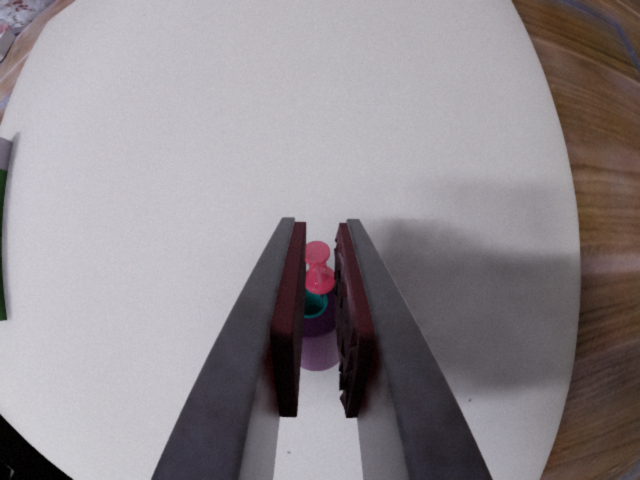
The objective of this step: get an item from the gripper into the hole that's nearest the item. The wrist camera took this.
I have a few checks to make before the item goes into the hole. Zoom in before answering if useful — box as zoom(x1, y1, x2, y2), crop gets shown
zoom(260, 230, 360, 330)
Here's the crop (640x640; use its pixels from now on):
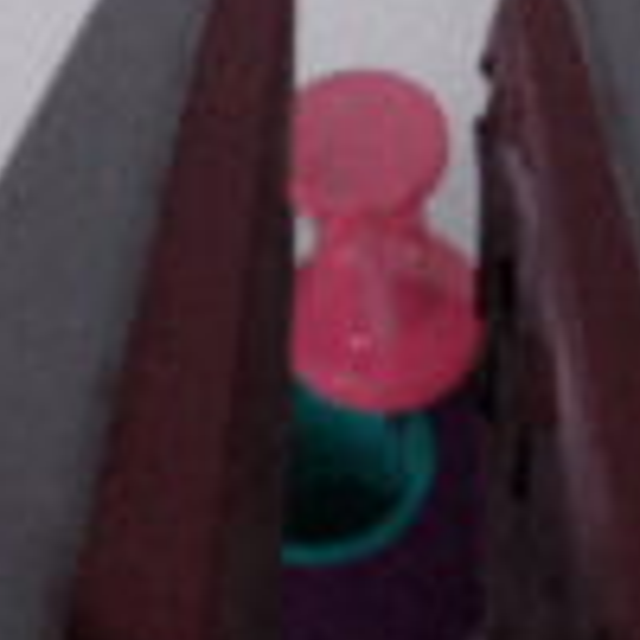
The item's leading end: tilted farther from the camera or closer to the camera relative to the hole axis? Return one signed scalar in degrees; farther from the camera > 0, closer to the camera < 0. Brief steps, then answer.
If it were straight, the item would be seen about 31° from end-on
It's seen about 31° from end-on
Its tail end leans 31 - 31 = 0°
=> 0
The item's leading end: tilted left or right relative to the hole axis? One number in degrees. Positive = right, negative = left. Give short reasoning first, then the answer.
Leading end at [400, 449]
20 mm back along its center line: [364, 192]
If it were straight, that would be at [374, 190]
The difference has a component of 10.2 px left
At about 25.42 px/mm, that's 10.2 / 25.42 = 0.4 mm
Its tail end leans asin(0.4 / 20) = 1° that way, so its leading end points right
=> 1
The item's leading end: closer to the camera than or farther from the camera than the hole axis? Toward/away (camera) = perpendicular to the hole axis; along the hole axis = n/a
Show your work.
Leading end at [400, 449], hole at [316, 461]
Gap along the axis ≈ 1.3 mm
Pushed straight in, it lands at [402, 462]
Its miss has a component of 13.4 px closer to the camera
Scale that way ≈ 17.57 px/mm
Offset = 13.4 / 17.57 = 0.8 mm
=> Closer
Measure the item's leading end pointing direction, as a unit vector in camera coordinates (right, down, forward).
[0.08, 0.67, 0.73]
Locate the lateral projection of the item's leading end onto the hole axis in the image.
[314, 447]
